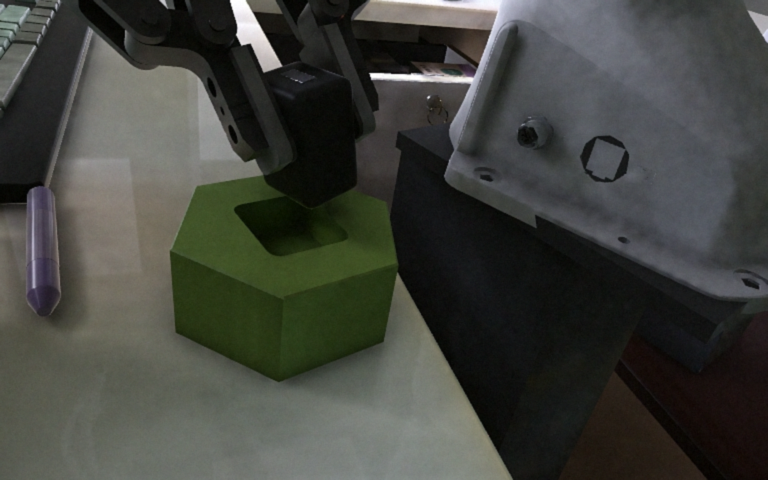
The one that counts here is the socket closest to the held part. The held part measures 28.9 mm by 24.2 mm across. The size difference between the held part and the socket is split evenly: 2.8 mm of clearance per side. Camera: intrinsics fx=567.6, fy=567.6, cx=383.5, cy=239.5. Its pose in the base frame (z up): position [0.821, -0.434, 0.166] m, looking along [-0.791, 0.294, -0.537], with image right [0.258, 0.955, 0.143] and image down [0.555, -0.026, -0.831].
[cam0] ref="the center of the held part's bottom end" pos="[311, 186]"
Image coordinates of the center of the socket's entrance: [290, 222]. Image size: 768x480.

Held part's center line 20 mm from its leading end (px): [305, 137]
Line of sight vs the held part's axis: 59.2°
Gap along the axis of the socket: 6 mm
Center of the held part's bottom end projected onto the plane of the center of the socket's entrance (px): [310, 200]
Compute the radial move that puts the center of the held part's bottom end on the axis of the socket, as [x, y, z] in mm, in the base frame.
[15.0, -9.3, 0.0]
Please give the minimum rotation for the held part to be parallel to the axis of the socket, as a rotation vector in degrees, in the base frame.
[-10, -1, 0]
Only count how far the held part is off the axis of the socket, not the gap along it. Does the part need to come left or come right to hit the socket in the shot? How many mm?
Left, 6 mm
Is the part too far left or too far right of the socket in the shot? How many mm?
Right, 6 mm
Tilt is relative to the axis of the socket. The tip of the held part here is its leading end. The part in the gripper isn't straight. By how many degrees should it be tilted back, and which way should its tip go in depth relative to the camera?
3.0°, tip toward the camera
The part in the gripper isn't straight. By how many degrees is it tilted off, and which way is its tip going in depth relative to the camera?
3.0°, tip away from the camera
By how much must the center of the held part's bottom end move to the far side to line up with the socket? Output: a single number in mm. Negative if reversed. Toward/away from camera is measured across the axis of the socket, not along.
-16
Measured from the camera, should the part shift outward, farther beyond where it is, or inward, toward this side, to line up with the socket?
Inward
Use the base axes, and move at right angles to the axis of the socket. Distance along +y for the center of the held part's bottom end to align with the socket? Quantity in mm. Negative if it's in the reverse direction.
-9
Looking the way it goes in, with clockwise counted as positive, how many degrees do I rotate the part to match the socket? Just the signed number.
+10.3
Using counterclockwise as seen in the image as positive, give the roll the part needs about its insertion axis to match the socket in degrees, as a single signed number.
-10.3
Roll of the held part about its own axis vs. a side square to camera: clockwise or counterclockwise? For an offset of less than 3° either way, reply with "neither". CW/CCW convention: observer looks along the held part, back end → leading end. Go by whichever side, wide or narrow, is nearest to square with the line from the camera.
Counterclockwise
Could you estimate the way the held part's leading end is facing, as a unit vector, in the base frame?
[-0.02, 0.18, -0.98]
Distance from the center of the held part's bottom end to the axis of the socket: 18 mm
